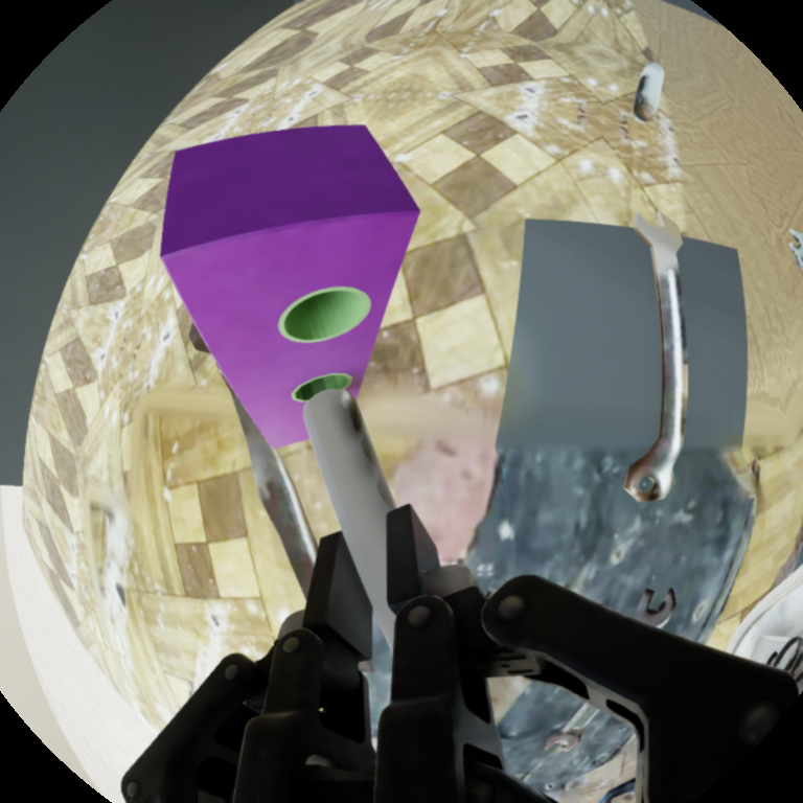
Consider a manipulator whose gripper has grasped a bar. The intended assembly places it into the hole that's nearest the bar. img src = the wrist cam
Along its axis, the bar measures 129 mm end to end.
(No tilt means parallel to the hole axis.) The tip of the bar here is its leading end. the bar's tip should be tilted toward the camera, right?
yes

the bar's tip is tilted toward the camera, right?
no
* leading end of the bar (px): (324, 393)
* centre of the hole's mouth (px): (322, 388)
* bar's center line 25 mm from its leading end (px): (346, 459)
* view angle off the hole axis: 70 deg
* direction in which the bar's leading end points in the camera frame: [-0.36, -0.89, 0.28]
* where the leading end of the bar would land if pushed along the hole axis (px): (322, 387)
